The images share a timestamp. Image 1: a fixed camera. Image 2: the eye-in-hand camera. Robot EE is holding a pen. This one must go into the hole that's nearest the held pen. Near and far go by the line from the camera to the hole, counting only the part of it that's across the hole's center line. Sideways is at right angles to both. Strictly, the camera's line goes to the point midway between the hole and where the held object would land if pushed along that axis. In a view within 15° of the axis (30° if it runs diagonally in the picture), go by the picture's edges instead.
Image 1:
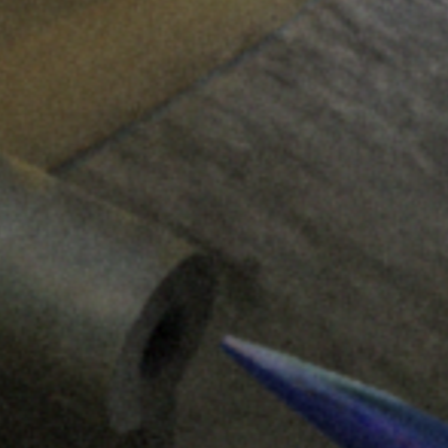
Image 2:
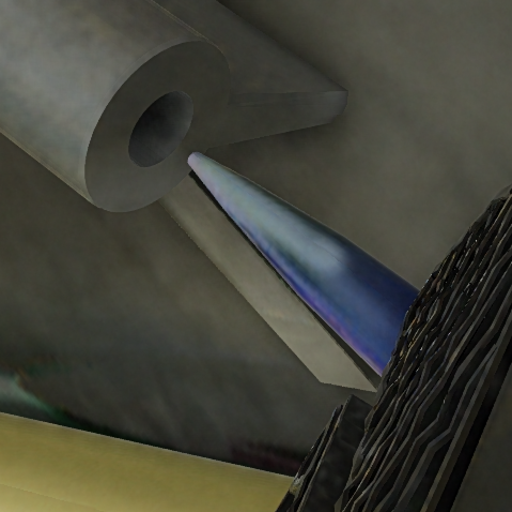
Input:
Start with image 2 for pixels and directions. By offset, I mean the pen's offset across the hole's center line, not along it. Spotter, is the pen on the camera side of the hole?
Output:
Yes

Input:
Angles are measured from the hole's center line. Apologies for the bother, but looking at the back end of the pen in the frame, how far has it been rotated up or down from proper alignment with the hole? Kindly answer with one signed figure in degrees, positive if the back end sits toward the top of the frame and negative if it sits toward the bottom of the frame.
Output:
-3°

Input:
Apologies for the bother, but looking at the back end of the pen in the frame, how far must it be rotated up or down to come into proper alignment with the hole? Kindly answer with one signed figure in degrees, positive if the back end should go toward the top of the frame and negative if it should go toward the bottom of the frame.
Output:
+3°

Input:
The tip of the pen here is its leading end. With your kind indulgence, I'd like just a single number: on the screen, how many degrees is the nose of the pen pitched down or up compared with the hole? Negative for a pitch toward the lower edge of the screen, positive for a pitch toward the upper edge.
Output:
+3°
